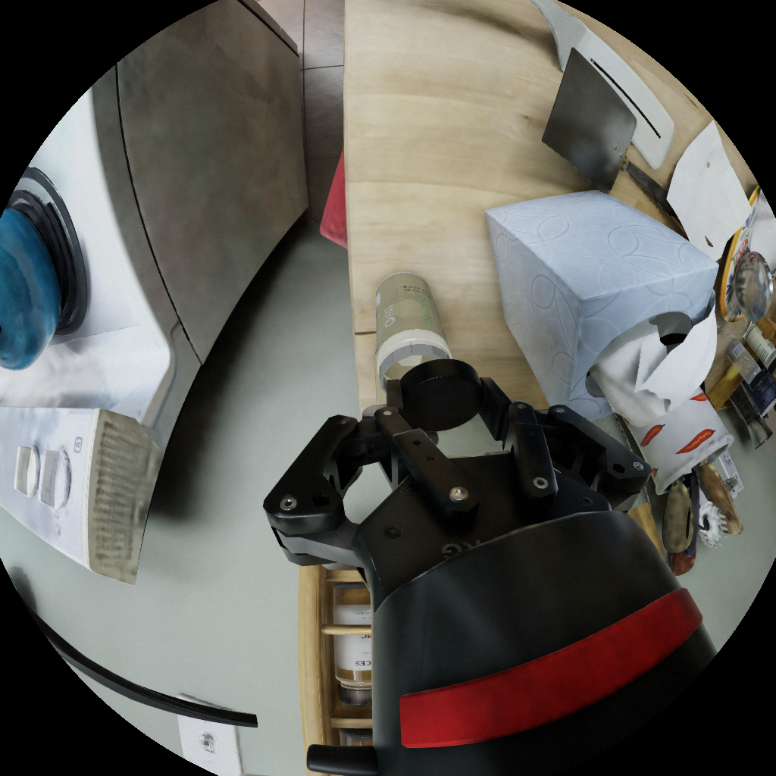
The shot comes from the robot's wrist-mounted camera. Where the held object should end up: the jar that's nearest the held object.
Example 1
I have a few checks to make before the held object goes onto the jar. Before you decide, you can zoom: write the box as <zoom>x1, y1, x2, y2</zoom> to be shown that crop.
<zoom>360, 290, 570, 500</zoom>
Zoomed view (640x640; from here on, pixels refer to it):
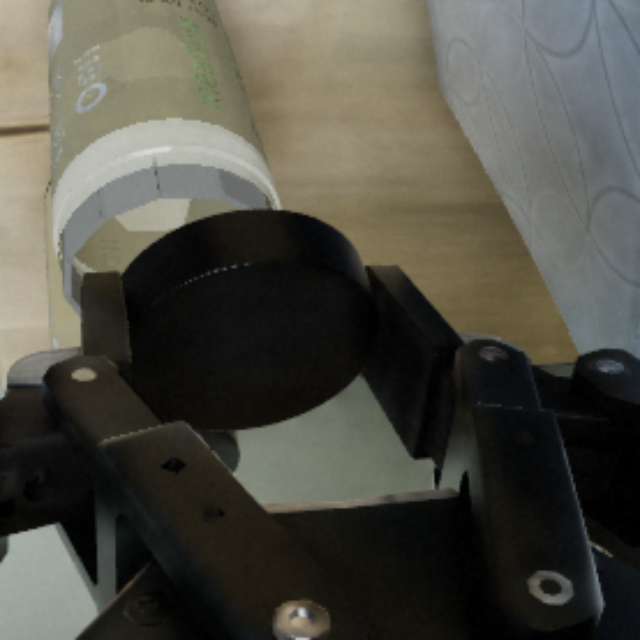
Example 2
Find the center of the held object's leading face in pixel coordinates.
(239, 304)
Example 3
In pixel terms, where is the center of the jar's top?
(175, 276)
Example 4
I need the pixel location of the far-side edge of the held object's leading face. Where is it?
(250, 380)
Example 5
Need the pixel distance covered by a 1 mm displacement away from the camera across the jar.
3.5
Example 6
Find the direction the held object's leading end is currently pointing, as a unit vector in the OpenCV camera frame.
[-0.06, -0.73, 0.68]
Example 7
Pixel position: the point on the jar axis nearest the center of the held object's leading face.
(179, 299)
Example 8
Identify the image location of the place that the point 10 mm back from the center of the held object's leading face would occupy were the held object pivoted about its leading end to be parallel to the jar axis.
(247, 345)
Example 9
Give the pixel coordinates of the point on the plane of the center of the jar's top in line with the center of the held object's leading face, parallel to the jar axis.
(234, 282)
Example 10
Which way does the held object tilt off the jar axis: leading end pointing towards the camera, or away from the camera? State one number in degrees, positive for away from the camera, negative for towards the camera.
1
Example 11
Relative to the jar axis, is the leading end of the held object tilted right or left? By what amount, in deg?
left, 1°
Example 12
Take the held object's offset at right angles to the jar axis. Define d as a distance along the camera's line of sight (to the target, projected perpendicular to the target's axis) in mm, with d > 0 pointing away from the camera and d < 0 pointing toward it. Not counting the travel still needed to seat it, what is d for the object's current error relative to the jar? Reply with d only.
5.0
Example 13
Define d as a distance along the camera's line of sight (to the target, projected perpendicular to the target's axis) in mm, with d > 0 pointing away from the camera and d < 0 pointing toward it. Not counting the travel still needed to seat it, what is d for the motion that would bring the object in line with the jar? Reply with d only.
-5.0
